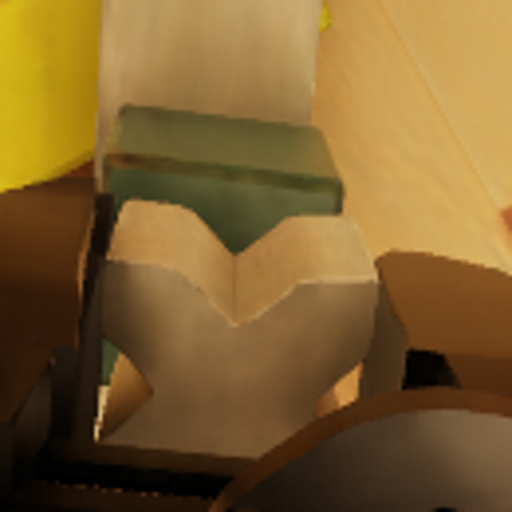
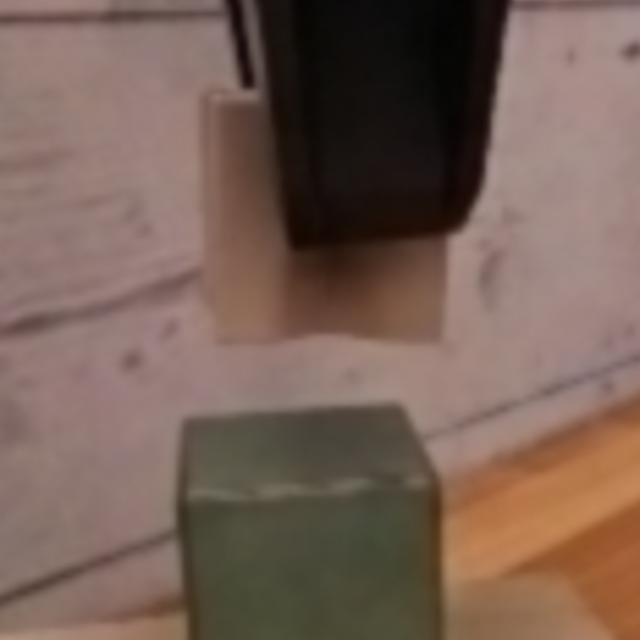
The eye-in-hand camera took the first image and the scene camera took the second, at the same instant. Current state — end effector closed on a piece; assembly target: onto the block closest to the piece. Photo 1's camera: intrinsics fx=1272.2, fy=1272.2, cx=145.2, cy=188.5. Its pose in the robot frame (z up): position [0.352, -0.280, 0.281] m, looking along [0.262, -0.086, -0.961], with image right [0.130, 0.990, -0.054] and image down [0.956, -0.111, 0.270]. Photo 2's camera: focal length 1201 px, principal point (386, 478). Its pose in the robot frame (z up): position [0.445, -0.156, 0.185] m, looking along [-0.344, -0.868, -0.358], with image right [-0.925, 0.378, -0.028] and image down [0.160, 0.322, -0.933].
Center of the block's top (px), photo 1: (208, 287)
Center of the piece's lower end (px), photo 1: (228, 317)
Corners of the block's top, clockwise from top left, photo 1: (101, 151), (349, 183), (310, 417), (75, 386)
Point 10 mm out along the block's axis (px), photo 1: (208, 318)
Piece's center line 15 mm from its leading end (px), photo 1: (229, 365)
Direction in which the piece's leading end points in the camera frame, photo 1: [0.06, -0.21, 0.98]
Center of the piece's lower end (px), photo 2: (316, 319)
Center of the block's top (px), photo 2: (300, 442)
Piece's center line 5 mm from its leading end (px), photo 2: (317, 275)
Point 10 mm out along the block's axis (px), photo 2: (296, 361)
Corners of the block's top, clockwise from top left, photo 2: (178, 414), (404, 398), (444, 474), (172, 495)
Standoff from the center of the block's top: 1.53 cm
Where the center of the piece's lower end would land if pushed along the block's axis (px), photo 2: (322, 445)
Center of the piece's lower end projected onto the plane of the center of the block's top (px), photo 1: (227, 270)
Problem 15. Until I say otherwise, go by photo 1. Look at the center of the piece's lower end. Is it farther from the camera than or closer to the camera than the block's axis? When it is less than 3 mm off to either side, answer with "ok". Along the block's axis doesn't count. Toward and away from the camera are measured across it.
ok
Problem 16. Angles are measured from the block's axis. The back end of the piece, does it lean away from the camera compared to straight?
No
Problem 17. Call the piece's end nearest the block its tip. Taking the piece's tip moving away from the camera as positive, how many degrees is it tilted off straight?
4°
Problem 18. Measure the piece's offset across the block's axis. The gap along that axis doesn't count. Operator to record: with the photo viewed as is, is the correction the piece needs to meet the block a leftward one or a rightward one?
Leftward
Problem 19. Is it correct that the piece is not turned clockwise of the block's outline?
Yes
